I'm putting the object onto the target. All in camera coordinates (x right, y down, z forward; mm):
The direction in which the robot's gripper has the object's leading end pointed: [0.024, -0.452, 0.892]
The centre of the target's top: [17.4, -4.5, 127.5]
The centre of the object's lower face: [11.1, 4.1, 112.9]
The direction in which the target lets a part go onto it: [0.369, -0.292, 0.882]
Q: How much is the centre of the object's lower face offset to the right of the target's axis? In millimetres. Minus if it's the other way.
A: 0

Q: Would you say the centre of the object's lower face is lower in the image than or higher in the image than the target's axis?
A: Lower

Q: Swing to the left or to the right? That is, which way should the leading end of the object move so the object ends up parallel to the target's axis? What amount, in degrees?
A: 20 degrees right

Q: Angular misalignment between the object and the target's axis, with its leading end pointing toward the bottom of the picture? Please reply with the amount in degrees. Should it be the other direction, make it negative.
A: -9
